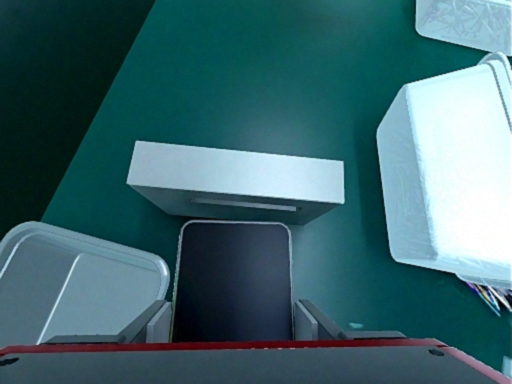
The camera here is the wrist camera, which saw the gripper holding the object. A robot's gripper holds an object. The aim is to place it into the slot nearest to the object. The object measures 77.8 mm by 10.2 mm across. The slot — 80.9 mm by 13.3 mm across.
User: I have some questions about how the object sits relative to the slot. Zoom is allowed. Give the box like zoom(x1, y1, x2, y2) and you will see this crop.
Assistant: zoom(150, 164, 370, 384)
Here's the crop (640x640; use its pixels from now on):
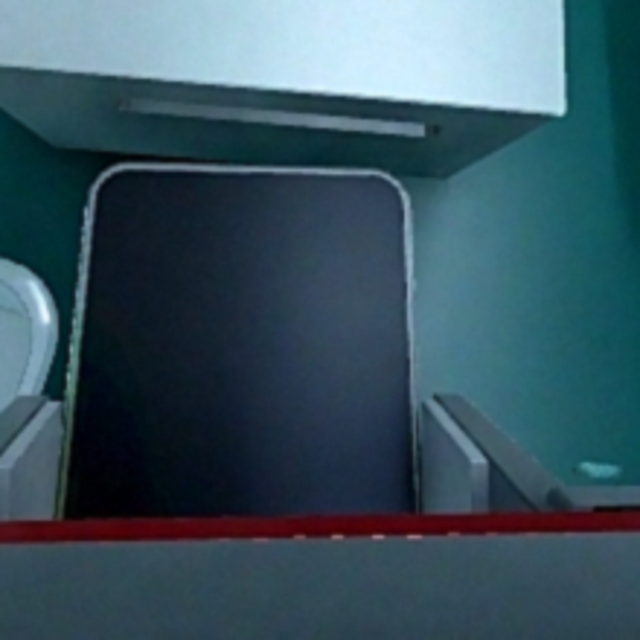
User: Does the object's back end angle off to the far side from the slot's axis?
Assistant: no
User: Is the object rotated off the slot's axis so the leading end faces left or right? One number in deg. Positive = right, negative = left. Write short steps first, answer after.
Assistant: Leading end at [252, 167]
50 mm back along its center line: [245, 384]
If it were straight, that would be at [232, 382]
The difference has a component of 13.5 px right
At about 4.4 px/mm, that's 13.5 / 4.4 = 3.1 mm
Its back end leans asin(3.1 / 50) = 4° that way, so its leading end points left
Answer: -4
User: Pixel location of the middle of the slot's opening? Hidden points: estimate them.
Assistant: [279, 118]
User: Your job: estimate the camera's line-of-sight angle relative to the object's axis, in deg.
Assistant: 77 deg
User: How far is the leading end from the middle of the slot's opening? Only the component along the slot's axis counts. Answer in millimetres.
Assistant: 11.8 mm
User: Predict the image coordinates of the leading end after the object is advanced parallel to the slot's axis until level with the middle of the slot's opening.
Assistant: [256, 120]
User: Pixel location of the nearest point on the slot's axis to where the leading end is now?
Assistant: [275, 165]
